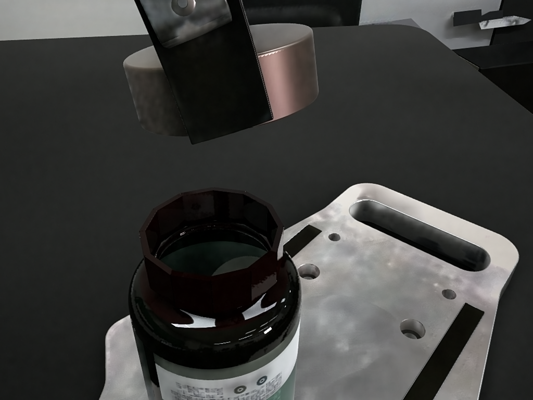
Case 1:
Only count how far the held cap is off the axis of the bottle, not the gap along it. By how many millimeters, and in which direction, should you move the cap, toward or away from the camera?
9 mm toward the camera
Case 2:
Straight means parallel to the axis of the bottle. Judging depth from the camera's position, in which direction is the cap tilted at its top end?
Away from the camera's position
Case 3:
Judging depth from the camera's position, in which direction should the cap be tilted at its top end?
Toward the camera's position
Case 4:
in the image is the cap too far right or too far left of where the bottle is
too far right
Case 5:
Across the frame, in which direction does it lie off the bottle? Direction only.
right
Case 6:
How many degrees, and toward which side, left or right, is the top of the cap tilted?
8 degrees, left
